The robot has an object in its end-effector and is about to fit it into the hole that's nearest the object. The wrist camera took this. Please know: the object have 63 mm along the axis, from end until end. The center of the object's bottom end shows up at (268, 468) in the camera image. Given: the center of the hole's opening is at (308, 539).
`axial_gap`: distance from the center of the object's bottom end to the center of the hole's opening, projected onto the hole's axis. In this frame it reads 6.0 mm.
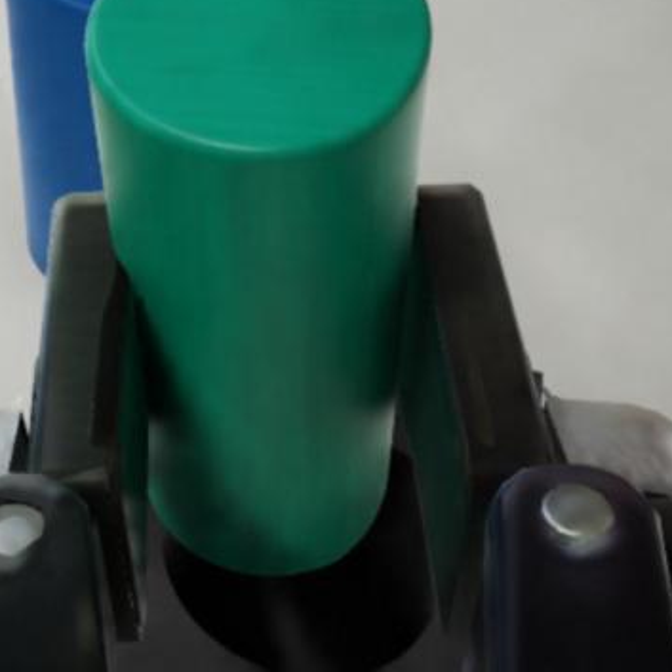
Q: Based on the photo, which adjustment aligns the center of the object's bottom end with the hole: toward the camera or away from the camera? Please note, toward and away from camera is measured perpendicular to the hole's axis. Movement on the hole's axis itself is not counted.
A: toward
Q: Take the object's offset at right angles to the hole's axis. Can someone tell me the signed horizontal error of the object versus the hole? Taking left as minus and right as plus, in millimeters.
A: -5.6 mm
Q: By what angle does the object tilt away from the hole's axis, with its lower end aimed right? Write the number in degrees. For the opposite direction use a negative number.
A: 5
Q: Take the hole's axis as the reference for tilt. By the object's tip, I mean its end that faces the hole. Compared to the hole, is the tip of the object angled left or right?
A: Right.
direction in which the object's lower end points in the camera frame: [0.05, 0.63, 0.78]
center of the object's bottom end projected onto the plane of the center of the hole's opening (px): (264, 497)
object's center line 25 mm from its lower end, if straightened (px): (286, 330)
